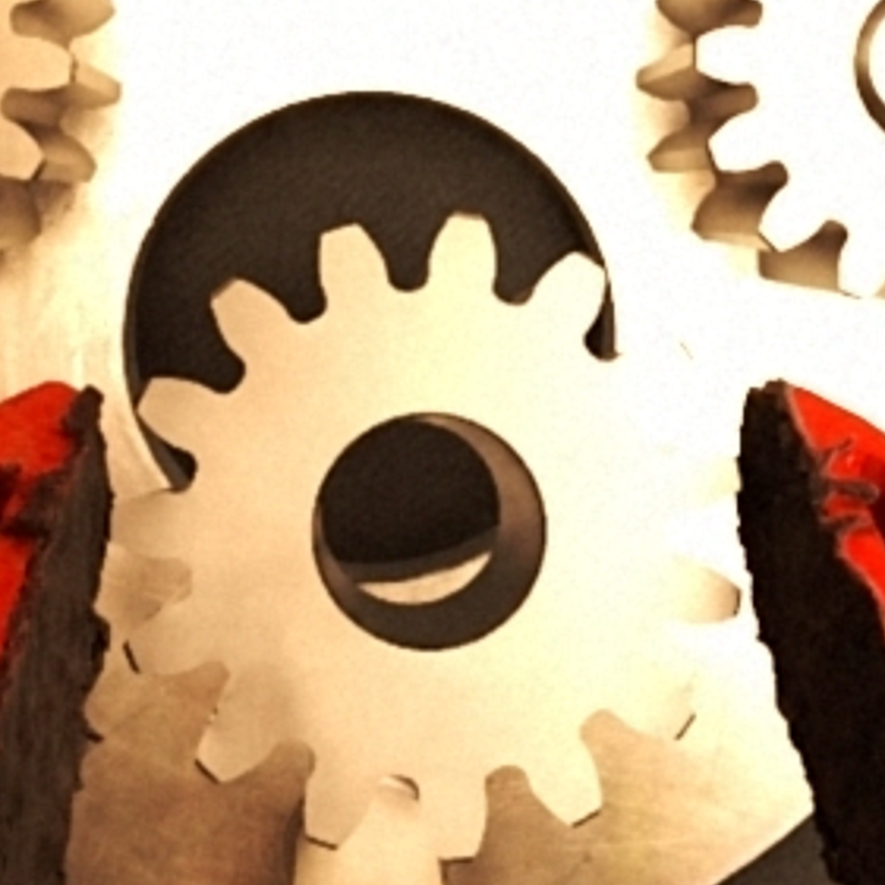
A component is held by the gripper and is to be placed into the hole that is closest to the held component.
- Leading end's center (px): (410, 510)
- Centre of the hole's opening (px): (371, 338)
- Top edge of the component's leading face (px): (408, 257)
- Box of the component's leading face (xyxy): [153, 259, 660, 772]
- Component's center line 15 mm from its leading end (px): (420, 521)
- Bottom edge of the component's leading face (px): (412, 774)
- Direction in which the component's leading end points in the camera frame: [-0.04, 0.10, 0.99]
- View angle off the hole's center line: 6 degrees
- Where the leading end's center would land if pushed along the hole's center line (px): (398, 451)
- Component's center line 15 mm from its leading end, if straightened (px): (419, 555)
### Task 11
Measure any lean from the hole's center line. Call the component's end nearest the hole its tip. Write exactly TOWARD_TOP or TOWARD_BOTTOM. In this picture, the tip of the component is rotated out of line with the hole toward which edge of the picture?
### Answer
TOWARD_BOTTOM
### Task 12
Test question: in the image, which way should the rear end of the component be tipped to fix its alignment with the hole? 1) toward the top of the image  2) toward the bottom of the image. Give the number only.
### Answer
2
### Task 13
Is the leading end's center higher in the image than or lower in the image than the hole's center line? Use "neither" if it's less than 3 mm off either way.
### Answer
Lower
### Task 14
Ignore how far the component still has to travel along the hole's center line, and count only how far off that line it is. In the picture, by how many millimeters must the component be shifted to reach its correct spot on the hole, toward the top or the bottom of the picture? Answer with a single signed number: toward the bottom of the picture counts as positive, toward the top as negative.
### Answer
-11.7 mm
